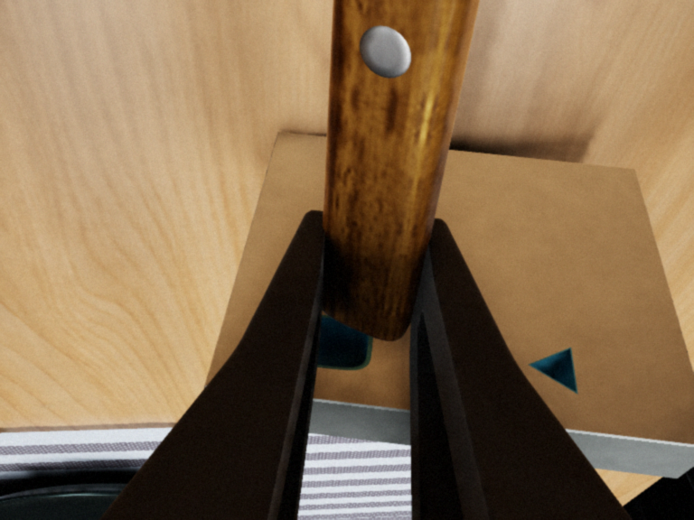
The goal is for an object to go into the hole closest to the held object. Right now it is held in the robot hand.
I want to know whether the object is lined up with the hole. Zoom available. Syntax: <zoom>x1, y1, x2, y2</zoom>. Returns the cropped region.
<zoom>210, 60, 570, 420</zoom>
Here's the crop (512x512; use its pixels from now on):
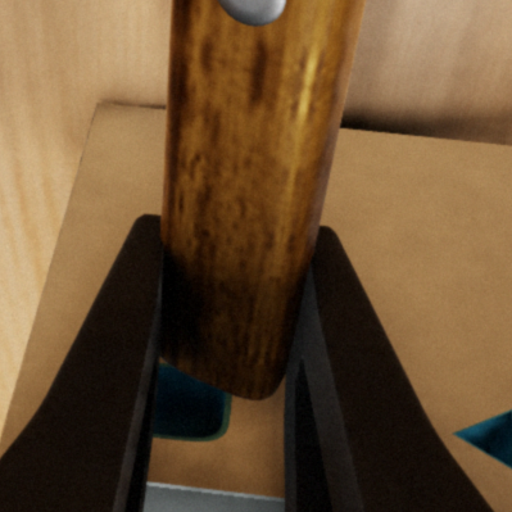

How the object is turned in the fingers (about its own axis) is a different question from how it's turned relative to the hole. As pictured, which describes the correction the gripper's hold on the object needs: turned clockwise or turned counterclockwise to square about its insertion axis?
It needs to be turned counterclockwise.

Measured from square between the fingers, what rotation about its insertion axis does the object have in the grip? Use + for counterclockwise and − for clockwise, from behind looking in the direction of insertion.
-24°

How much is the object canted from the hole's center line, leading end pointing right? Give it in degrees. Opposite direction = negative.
0

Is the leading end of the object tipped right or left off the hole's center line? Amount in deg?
0 degrees

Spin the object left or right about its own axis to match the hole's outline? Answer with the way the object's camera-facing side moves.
Right

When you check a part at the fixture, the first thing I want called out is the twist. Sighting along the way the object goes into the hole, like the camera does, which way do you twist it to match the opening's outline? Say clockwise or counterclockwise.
counterclockwise

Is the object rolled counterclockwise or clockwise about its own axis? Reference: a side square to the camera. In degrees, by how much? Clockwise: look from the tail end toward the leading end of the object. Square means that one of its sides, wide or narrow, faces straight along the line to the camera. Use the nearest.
Clockwise, 19 degrees

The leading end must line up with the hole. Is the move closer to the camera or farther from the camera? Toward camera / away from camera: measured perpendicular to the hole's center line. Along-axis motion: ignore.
Farther

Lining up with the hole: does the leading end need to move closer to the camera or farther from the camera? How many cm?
Farther, 0.08 cm

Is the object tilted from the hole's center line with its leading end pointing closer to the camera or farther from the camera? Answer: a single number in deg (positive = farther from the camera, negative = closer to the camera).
0

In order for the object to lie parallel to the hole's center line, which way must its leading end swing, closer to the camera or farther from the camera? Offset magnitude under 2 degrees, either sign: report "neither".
neither
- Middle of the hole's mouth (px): (160, 399)
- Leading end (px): (221, 365)
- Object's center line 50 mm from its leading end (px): (263, 35)
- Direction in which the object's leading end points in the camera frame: [-0.05, 0.63, 0.77]
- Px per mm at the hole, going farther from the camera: 6.1
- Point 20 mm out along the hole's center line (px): (161, 313)
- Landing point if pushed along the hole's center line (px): (216, 408)
